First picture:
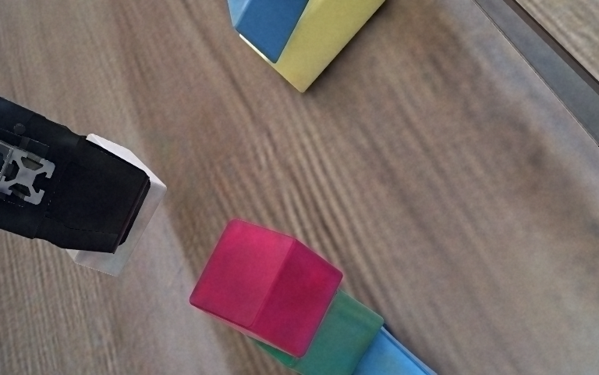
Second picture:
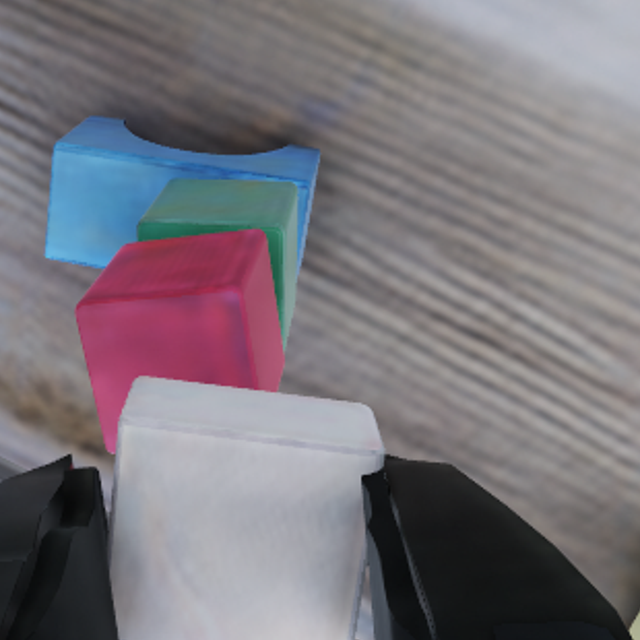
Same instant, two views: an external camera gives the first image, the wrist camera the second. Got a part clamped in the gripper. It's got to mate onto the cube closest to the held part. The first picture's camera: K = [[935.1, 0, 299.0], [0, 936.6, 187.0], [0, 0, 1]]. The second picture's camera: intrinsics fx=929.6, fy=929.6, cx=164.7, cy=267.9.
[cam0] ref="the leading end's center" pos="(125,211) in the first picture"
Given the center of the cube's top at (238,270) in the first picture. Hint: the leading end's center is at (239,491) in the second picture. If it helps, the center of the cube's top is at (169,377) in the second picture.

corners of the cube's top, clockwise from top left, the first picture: (229,214), (294,237), (248,331), (185,301)
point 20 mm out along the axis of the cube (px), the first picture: (196,245)
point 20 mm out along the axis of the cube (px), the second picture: (139,439)
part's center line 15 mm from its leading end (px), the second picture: (236,549)
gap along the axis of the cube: 34 mm
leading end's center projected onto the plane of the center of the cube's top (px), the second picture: (271,369)
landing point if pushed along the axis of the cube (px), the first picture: (201,256)
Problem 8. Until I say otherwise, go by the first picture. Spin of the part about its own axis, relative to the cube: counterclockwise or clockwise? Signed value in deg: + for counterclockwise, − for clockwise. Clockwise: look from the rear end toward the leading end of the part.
-15
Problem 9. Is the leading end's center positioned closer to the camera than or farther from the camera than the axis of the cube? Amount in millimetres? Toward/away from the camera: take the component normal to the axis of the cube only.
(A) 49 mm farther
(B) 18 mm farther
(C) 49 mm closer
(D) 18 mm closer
B
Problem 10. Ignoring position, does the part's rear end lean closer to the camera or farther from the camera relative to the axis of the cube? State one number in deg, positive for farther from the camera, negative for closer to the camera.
8
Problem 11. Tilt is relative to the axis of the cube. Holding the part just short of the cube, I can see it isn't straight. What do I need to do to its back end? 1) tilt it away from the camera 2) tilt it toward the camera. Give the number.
2
